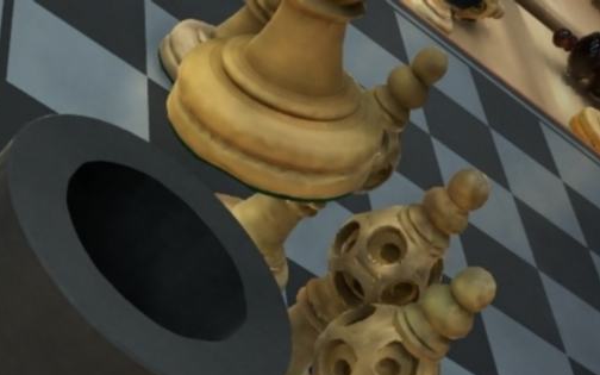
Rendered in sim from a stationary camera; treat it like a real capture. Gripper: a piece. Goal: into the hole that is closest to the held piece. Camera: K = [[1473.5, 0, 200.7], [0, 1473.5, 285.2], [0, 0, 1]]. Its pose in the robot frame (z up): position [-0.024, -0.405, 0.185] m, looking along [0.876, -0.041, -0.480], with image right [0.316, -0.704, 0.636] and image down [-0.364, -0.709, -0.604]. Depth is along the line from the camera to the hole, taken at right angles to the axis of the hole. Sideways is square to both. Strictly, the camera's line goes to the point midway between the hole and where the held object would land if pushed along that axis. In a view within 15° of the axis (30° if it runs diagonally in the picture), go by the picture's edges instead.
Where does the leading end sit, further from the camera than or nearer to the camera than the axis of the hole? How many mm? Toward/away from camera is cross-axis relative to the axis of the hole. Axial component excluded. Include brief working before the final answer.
Leading end at x=266, y=142, hole at x=159, y=249
Gap along the axis ≈ 24.9 mm
Pushed straight in, it lands at x=160, y=247
Its miss has a component of 2.2 px further from the camera
Scale that way ≈ 3.13 px/mm
Offset = 2.2 / 3.13 = 0.7 mm
Answer: Further, 0.7 mm
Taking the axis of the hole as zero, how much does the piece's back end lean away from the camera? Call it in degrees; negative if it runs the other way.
-7
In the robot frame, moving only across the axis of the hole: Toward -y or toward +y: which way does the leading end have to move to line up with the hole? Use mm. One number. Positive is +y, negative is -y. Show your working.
Move toward the bottom of the picture ≈ 0.1 mm, along [0.00, -1.00, 0.00]
Move further from the camera ≈ -0.7 mm, along [1.00, 0.00, 0.00]
y: 0.1 × -1.0 + -0.7 × 0.0 = -0.1 mm
Answer: -0.1
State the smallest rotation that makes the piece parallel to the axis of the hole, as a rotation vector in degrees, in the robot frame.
[22, 7, 0]
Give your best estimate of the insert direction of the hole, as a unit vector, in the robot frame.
[0.00, 0.00, -1.00]
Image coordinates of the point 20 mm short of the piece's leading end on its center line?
x=312, y=22
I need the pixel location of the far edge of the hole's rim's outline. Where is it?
x=196, y=212
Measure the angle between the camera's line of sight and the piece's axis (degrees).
62 degrees
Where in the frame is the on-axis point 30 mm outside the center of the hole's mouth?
x=289, y=120
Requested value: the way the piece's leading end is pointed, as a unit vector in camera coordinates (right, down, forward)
[-0.29, 0.77, 0.56]
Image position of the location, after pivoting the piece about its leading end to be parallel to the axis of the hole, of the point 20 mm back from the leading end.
x=361, y=48
